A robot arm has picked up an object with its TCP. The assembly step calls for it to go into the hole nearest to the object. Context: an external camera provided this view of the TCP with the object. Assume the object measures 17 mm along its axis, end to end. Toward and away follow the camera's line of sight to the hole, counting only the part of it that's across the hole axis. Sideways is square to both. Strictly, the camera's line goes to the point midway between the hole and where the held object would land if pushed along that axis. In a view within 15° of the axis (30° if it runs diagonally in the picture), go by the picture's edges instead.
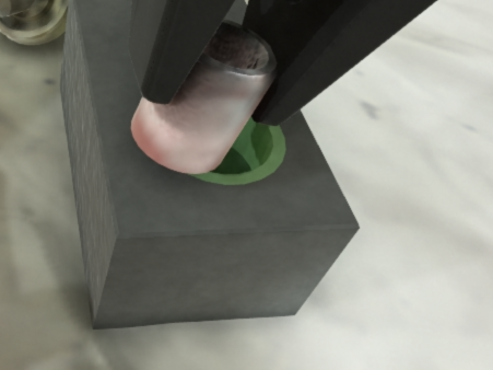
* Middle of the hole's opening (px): (217, 131)
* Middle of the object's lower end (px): (177, 138)
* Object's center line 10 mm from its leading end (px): (205, 84)
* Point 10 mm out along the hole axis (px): (234, 85)
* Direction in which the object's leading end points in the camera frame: [-0.29, 0.72, 0.63]
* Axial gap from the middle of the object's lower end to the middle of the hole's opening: 7 mm
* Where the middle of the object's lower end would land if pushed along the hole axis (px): (167, 168)
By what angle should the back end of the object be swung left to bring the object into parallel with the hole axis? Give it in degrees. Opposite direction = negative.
8
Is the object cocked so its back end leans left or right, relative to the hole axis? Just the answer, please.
Right
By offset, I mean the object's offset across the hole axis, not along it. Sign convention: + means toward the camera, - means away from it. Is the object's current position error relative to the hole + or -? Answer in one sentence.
The error is +.
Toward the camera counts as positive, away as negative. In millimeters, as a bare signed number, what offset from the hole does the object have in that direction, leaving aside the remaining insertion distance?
11
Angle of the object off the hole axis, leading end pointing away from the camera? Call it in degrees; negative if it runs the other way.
-7
